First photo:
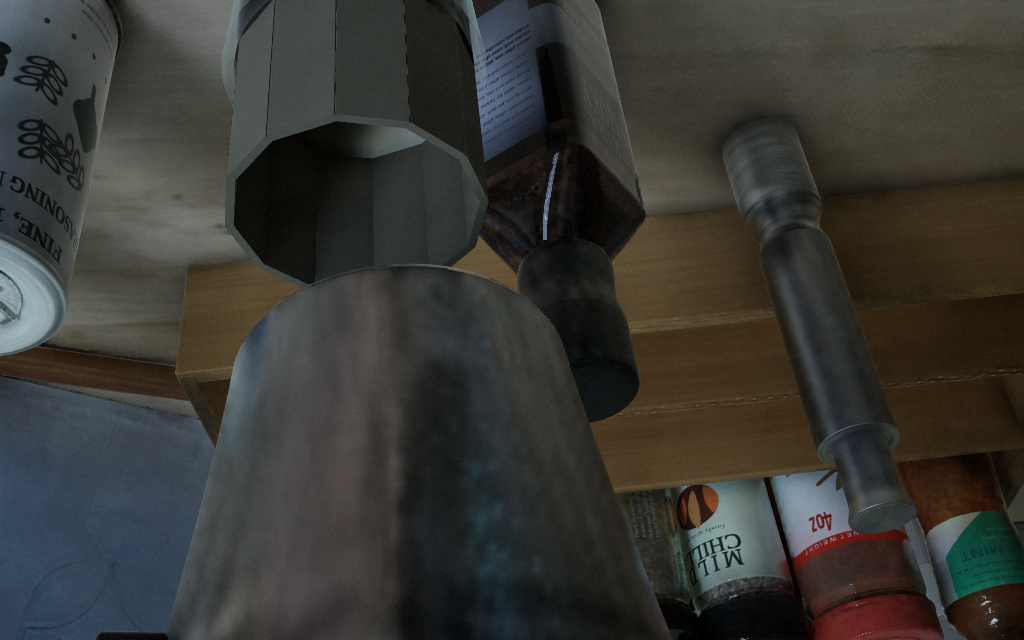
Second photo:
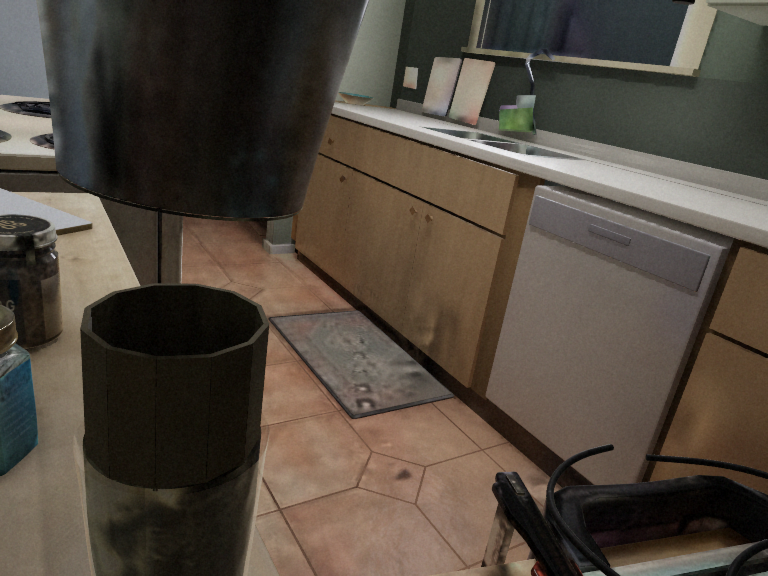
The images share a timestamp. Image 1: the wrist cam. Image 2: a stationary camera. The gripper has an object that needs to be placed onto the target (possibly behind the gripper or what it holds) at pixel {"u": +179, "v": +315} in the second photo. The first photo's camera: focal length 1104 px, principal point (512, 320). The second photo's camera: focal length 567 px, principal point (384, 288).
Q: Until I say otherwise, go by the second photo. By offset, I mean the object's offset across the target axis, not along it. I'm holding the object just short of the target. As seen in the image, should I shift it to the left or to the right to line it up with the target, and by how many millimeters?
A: To the left, 1.1 mm

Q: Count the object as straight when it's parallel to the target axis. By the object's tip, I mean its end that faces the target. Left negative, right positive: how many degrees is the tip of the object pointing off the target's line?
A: -4°

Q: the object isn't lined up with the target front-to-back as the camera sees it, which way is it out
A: forward, toward the camera

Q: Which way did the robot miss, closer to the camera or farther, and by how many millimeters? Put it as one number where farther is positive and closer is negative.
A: -6.1 mm

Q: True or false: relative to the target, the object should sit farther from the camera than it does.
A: True
